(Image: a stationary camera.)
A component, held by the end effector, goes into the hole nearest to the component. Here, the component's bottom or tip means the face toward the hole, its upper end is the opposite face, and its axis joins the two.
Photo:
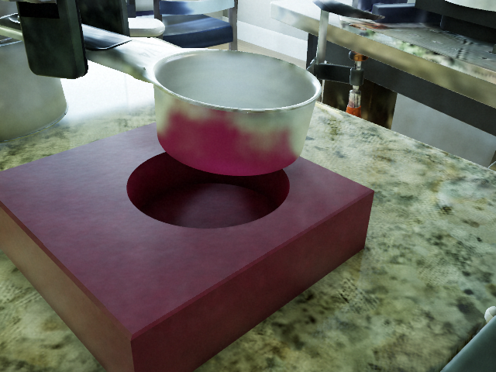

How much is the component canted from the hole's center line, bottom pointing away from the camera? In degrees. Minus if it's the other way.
0.8
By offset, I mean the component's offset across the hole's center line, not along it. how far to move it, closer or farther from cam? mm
closer, 15.7 mm
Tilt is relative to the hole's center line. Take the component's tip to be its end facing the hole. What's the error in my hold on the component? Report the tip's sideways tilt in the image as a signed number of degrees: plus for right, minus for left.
-4.5°
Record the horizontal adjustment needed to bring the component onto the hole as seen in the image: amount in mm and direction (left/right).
7.8 mm left
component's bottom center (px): [230, 141]
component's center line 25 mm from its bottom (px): [236, 77]
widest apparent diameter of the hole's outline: 163 px
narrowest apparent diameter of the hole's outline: 83 px
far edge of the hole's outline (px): [210, 145]
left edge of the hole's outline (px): [127, 181]
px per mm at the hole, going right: 2.8
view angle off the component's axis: 63.5°
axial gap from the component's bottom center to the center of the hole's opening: 8.0 mm
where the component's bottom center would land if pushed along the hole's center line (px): [230, 160]
